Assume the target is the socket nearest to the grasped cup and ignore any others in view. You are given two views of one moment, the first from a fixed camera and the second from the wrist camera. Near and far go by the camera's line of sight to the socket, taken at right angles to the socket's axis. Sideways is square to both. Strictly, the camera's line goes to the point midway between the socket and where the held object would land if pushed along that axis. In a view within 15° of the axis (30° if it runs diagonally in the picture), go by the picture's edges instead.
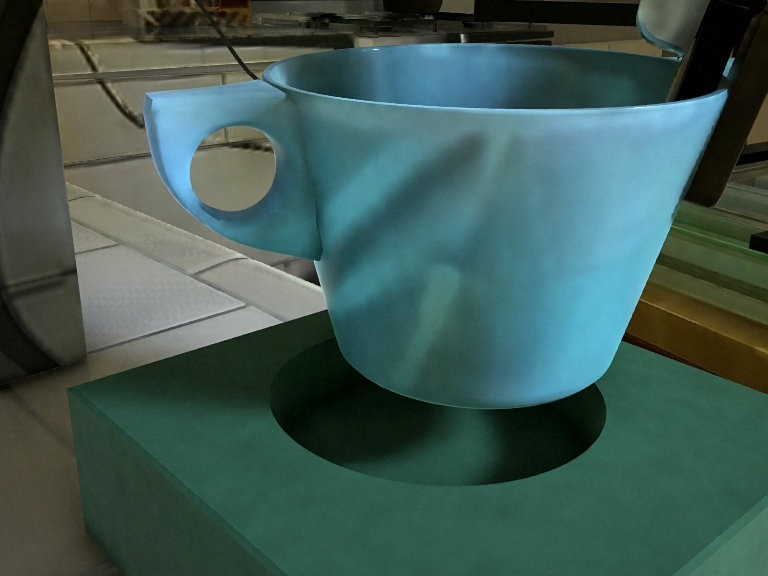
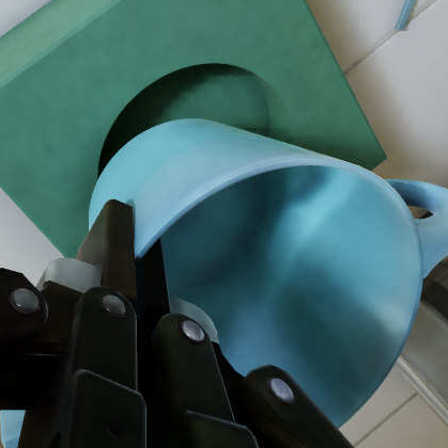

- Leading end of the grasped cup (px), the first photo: (472, 342)
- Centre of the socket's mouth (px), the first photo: (436, 390)
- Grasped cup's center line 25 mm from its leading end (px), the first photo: (478, 246)
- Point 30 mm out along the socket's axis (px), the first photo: (441, 269)
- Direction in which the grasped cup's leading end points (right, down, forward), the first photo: [-0.01, 0.92, 0.39]
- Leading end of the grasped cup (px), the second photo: (176, 202)
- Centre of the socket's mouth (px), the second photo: (199, 161)
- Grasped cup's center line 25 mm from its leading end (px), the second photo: (206, 241)
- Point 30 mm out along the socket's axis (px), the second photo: (236, 205)
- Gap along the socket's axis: 6.8 mm
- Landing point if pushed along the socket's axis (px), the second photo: (170, 192)
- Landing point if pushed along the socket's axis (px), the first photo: (471, 367)
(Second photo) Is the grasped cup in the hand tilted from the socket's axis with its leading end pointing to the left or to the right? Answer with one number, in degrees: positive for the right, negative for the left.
-2
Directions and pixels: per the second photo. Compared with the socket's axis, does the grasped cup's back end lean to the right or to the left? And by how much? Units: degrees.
2° right
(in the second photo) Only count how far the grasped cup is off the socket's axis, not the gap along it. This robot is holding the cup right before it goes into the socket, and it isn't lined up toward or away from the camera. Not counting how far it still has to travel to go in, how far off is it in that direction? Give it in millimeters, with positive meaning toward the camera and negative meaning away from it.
-2.7 mm
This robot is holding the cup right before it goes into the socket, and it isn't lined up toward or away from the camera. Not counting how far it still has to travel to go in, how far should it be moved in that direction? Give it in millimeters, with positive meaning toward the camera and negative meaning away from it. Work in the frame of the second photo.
+2.7 mm
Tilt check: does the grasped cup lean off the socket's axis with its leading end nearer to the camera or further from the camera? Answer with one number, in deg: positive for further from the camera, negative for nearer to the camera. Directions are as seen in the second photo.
1
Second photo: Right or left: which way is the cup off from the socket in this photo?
It's off to the left.
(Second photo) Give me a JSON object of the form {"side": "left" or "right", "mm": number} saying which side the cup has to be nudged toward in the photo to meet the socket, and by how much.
{"side": "right", "mm": 15.5}
